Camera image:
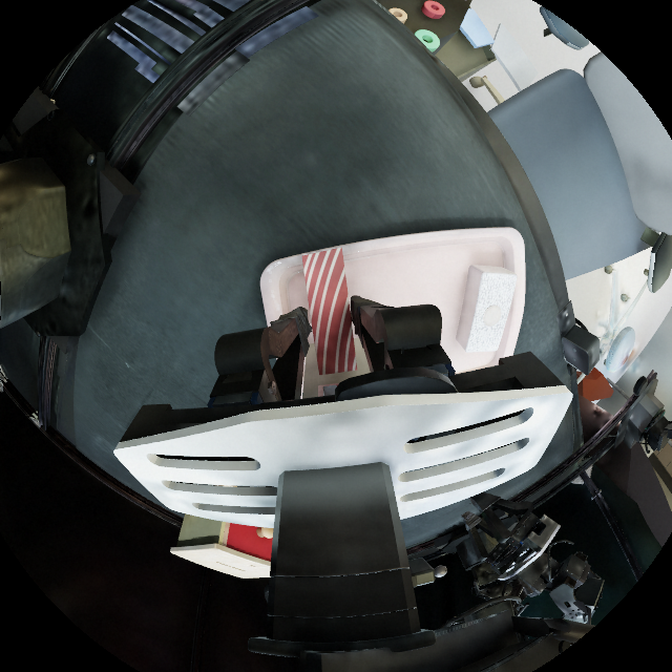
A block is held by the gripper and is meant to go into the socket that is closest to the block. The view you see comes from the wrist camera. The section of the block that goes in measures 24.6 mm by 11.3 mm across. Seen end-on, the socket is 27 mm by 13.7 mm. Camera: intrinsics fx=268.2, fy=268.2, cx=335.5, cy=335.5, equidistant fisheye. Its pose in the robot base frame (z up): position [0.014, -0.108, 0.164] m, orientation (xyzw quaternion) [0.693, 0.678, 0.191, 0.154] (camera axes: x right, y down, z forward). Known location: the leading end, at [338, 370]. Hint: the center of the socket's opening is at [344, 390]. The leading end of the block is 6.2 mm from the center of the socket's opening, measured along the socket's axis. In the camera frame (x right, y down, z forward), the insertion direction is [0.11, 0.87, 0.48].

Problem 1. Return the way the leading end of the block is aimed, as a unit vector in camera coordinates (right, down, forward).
[0.14, 0.97, 0.20]
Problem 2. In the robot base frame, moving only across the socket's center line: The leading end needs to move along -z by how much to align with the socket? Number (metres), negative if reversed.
-0.014
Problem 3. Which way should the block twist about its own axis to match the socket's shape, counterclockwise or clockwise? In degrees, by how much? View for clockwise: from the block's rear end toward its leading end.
Clockwise, 1 degree
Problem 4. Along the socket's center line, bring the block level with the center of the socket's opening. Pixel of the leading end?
[339, 377]
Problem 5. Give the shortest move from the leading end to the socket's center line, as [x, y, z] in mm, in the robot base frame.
[-0.3, 2.4, 14.2]
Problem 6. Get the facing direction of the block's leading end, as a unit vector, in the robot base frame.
[0.95, 0.12, 0.29]
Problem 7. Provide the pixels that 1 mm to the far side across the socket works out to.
1.0
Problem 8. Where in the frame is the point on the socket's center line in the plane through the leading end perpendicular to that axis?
[343, 383]
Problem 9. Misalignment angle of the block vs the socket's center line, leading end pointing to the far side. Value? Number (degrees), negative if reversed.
-17
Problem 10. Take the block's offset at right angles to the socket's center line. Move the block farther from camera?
No
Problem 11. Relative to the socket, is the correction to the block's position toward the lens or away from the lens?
Toward the lens
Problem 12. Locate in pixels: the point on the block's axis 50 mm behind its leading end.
[326, 293]
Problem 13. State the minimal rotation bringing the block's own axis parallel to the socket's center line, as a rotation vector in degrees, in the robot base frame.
[-2, 17, -1]
